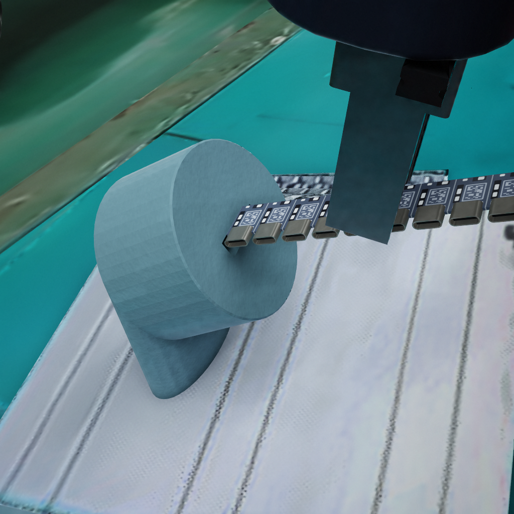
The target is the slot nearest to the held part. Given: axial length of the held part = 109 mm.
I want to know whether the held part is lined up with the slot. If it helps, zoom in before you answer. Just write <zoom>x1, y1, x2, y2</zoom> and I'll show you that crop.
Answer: <zoom>180, 120, 380, 320</zoom>
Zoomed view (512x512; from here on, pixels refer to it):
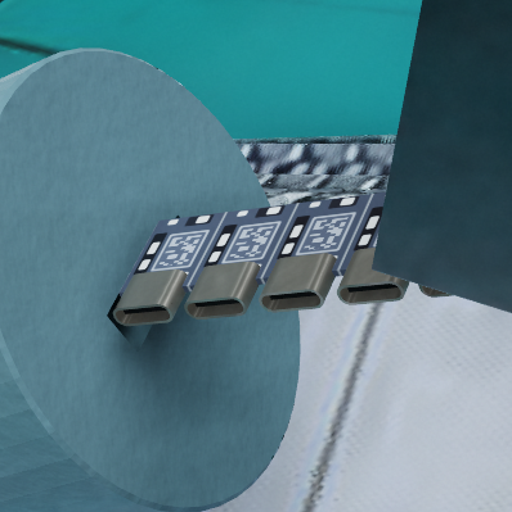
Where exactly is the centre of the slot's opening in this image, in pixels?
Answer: [153, 275]
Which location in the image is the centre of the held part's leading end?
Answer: [134, 270]
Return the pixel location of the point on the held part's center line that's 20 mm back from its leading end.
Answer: [265, 254]
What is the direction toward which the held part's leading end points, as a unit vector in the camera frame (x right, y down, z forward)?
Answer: [-0.85, 0.08, 0.51]
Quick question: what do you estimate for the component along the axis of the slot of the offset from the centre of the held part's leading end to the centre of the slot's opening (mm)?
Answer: 1.9
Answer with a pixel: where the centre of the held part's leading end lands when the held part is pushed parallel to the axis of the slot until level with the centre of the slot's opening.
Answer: [123, 273]
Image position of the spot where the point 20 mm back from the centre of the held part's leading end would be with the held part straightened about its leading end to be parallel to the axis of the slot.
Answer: [249, 229]
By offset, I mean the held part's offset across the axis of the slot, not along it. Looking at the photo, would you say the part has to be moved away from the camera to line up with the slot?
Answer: Yes
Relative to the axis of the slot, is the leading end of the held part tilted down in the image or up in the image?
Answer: up
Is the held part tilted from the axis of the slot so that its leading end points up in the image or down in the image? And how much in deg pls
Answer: 11 deg up
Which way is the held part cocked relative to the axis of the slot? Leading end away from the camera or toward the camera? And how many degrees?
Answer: 6 deg toward
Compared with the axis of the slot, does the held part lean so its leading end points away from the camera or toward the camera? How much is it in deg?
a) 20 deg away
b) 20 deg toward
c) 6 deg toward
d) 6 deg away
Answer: c
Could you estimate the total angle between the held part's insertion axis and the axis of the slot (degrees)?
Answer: 12
